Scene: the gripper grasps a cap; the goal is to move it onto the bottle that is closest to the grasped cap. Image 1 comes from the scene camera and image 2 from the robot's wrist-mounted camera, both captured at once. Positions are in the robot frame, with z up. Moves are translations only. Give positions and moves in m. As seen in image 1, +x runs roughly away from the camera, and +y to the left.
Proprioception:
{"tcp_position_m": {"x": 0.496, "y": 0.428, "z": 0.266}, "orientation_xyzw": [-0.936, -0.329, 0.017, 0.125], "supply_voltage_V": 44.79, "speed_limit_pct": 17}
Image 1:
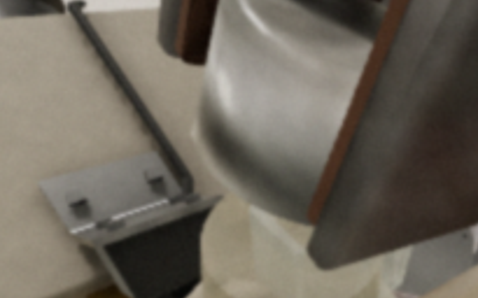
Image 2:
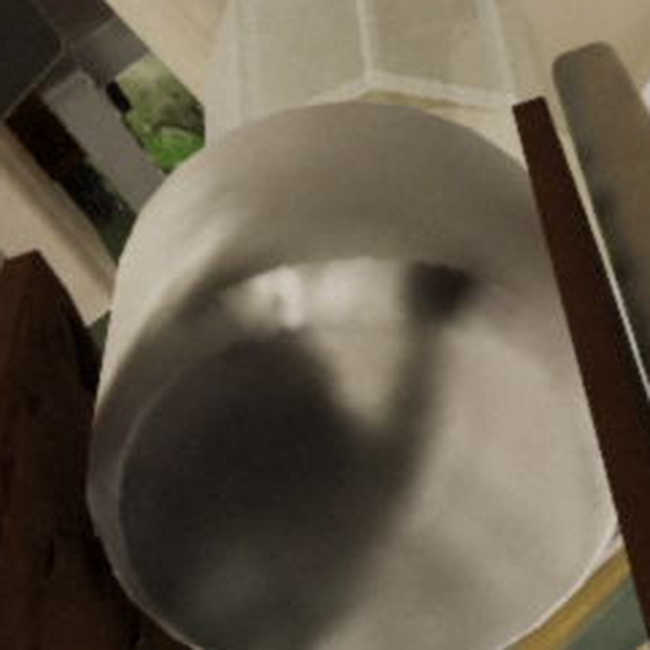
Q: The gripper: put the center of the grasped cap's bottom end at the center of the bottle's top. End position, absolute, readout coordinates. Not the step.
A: {"x": 0.494, "y": 0.424, "z": 0.260}
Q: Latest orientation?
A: [-0.936, -0.329, 0.017, 0.125]
